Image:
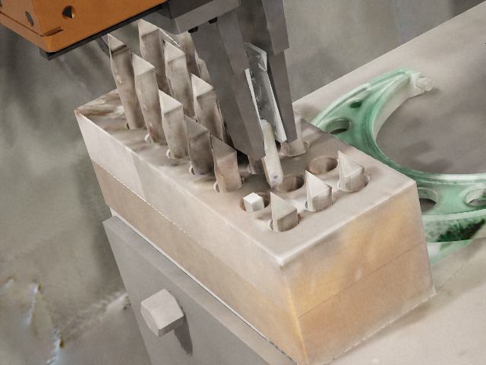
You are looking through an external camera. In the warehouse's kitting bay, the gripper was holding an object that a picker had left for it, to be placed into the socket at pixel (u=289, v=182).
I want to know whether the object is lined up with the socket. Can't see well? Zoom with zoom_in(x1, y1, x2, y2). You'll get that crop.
zoom_in(200, 130, 320, 250)
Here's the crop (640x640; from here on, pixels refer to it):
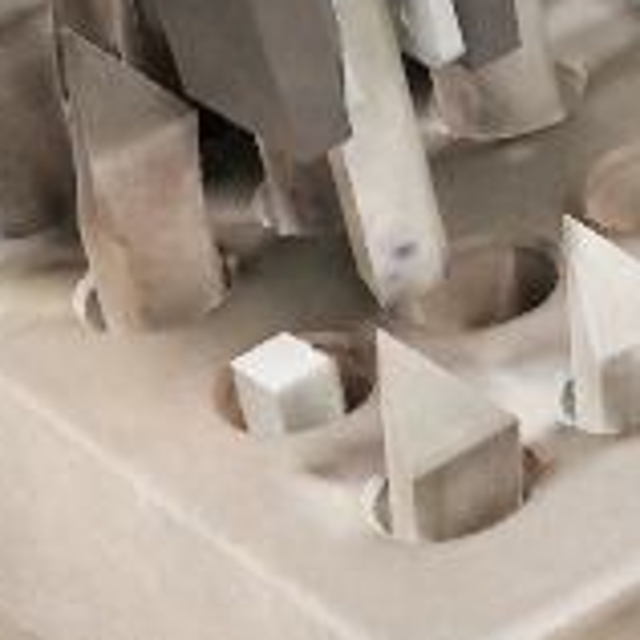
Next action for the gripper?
Move the object 5 mm right and 3 mm farther from the camera. Then guide it straight in.
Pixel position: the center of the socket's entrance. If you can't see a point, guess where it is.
(481, 281)
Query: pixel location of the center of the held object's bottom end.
(408, 276)
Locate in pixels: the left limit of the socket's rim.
(403, 300)
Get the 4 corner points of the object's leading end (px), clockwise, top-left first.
(358, 272), (433, 245), (458, 280), (383, 307)
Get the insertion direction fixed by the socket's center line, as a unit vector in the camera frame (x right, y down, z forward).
[0.22, 0.82, 0.52]
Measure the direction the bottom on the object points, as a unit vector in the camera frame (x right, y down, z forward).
[0.23, 0.84, 0.50]
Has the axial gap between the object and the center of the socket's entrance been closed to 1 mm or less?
no
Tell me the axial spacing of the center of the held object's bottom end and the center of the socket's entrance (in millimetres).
4 mm
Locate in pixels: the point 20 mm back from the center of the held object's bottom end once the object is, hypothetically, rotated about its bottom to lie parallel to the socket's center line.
(351, 49)
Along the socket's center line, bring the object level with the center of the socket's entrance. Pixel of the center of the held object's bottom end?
(419, 319)
